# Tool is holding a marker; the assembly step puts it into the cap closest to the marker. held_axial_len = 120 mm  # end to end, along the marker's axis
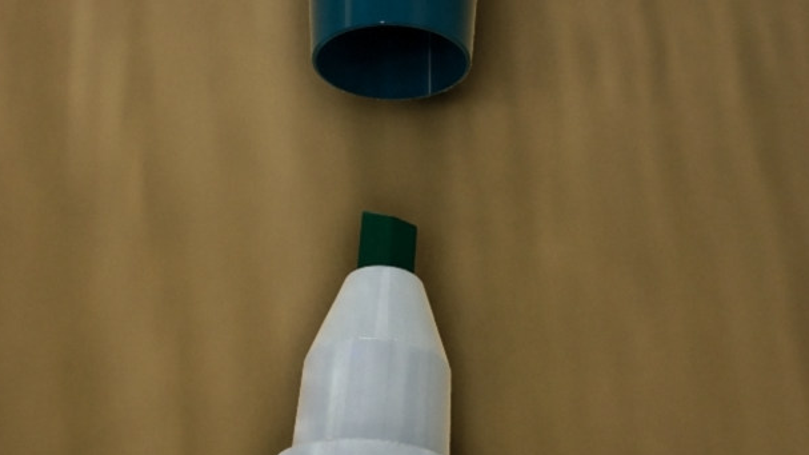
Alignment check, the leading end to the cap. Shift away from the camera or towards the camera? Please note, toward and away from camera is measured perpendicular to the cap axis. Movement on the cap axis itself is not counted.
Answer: Towards
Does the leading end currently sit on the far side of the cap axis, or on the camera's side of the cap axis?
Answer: Far side
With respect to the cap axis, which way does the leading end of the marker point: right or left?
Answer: Right
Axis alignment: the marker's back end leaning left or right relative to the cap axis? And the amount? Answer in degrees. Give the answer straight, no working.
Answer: Left, 3°
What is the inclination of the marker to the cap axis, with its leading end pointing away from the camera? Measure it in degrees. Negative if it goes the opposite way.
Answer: 6
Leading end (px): (384, 209)
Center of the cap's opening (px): (391, 63)
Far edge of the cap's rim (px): (390, 98)
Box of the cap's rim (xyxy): [316, 25, 466, 98]
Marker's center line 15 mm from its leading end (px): (371, 367)
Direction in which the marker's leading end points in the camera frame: [0.07, -0.88, 0.47]
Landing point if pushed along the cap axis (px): (387, 90)
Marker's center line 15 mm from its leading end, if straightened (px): (380, 375)
